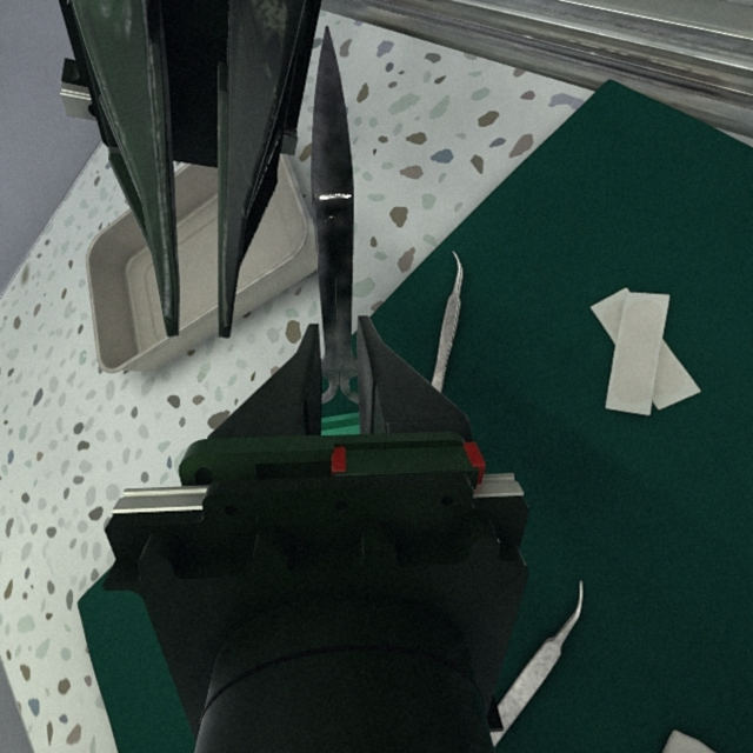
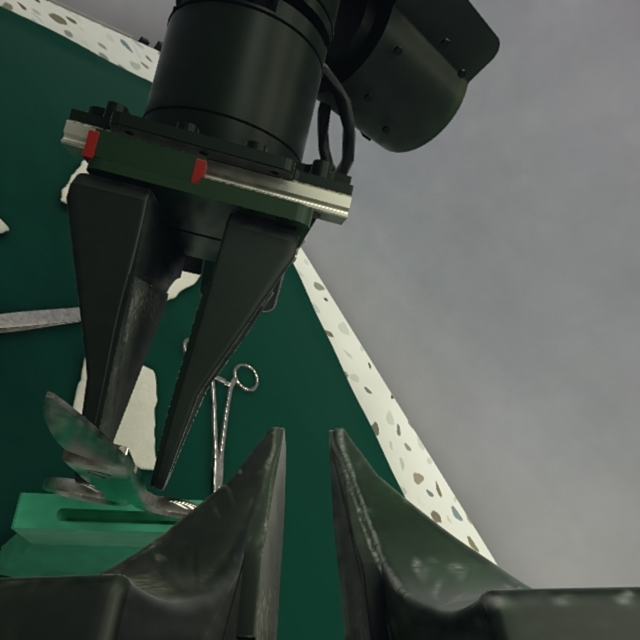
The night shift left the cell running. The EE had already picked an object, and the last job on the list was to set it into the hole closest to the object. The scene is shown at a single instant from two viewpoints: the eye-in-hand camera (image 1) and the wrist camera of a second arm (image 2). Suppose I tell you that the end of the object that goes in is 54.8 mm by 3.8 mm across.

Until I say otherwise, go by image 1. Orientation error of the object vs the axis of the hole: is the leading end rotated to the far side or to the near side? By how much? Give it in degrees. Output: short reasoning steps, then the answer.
If it were straight, the object would be seen about 31° from end-on
It's seen about 37° from end-on
Its tail end leans 37 - 31 = 6° to the far side, so its leading end points to the near side
Answer: 6 deg to the near side
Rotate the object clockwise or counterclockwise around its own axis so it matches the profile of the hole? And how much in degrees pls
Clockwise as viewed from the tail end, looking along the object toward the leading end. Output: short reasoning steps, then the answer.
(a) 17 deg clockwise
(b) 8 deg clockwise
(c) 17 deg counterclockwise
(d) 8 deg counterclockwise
Across its leading end, its midline runs from x=296, y=404 to x=382, y=402
Matched to the hole, that would run from x=296, y=410 to x=382, y=397
So it's rolled about 8° clockwise
Answer: d
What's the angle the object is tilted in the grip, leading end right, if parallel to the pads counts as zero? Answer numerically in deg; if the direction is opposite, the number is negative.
1
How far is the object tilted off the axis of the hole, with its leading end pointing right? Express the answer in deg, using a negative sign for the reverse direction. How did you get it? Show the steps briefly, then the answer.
Leading end at x=340, y=403
50 mm back along its center line: x=337, y=323
If it were straight, that would be at x=336, y=334
The difference has a component of 1.6 px right
At about 2.67 px/mm, that's 1.6 / 2.67 = 0.6 mm
Its tail end leans asin(0.6 / 50) = 1° that way, so its leading end points left
Answer: -1
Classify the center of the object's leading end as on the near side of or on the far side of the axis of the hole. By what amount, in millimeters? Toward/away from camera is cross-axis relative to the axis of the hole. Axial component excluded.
0.6 mm to the near side
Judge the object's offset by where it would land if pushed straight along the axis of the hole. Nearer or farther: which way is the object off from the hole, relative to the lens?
Nearer
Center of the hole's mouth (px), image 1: x=341, y=423
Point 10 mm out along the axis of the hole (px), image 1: x=340, y=413
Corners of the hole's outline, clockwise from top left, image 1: x=285, y=428, x=393, y=411, x=395, y=418, x=286, y=436
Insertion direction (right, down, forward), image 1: [-0.04, 0.57, 0.82]
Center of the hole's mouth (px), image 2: x=136, y=517
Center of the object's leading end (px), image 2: x=135, y=504
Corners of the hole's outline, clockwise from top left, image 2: x=57, y=507, x=212, y=513, x=211, y=526, x=54, y=521
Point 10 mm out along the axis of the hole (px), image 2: x=135, y=512
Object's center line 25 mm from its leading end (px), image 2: x=129, y=497
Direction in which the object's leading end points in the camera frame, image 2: [-0.23, 0.39, 0.89]
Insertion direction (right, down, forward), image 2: [-0.26, 0.48, 0.84]
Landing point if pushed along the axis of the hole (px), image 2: x=137, y=515
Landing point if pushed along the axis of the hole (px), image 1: x=341, y=424
